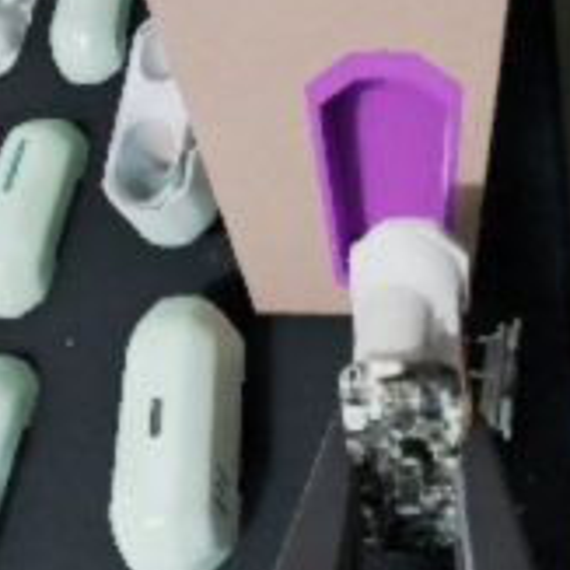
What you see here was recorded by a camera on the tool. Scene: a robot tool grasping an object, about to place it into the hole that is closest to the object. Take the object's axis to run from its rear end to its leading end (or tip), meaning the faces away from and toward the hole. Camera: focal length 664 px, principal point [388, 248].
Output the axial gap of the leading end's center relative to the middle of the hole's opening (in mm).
33.2
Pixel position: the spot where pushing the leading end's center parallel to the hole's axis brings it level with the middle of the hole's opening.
[413, 204]
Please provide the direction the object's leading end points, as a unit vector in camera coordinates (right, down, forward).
[0.04, -0.61, 0.80]
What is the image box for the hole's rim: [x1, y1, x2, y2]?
[321, 77, 450, 288]
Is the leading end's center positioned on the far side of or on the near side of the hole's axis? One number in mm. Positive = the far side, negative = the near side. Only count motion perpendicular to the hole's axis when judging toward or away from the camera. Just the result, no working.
0.2
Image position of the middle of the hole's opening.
[388, 202]
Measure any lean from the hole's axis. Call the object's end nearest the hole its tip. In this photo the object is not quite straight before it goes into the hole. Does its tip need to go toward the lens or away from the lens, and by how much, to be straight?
Toward the lens, 16°
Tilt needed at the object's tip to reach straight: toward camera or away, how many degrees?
Toward, 16°
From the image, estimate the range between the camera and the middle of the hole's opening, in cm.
13.1 cm
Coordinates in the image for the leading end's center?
[411, 354]
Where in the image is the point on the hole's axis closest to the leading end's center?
[381, 352]
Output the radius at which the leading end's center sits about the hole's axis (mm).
4.9
